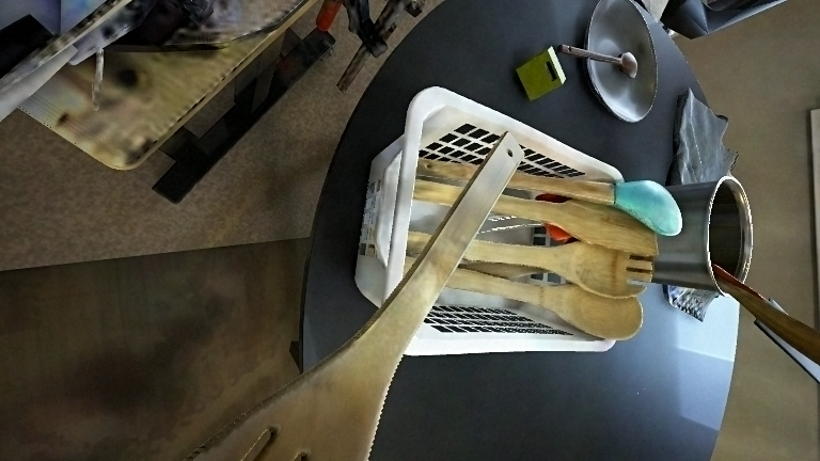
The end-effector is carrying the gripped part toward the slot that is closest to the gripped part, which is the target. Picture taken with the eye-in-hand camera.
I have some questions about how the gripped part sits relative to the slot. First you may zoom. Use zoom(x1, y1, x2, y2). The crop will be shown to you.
zoom(440, 40, 620, 220)
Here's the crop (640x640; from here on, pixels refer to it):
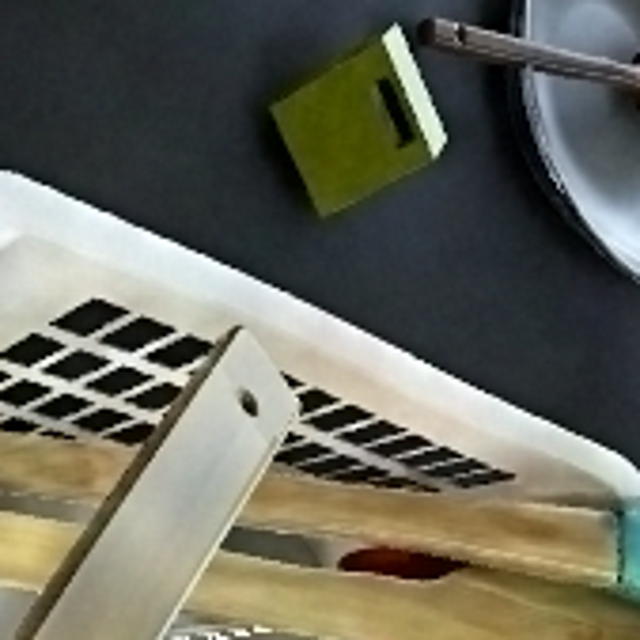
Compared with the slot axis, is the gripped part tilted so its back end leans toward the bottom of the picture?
Yes
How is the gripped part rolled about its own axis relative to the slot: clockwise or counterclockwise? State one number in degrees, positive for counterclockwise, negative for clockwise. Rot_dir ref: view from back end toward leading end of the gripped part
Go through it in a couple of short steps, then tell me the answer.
Across its leading end, its midline runs from (233, 327) to (294, 412)
Matched to the slot, that would run from (239, 323) to (287, 415)
So it's rolled about 8° counterclockwise
=> 8
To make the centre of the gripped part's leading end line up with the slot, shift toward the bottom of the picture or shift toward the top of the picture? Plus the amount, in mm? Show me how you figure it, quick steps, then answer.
Leading end at (263, 370), slot at (392, 113)
Gap along the axis ≈ 223.8 mm
Pushed straight in, it lands at (414, 135)
Its miss has a component of 19.0 px toward the bottom of the picture
Scale that way ≈ 3.19 px/mm
Offset = 19.0 / 3.19 = 6.0 mm
=> 6.0 mm up
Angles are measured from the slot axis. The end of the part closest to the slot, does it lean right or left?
It leans right.
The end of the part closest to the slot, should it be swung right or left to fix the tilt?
It should be swung left.
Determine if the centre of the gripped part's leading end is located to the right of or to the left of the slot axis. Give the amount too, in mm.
9.1 mm right
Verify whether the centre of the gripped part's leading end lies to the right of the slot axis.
Yes
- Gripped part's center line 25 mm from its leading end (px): (227, 422)
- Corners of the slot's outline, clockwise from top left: (367, 86), (387, 74), (416, 140), (396, 151)
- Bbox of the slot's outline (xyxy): [367, 74, 416, 151]
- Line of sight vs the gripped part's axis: 29 deg
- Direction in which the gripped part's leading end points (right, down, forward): [0.50, -0.59, 0.63]
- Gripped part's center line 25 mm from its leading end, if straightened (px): (234, 416)
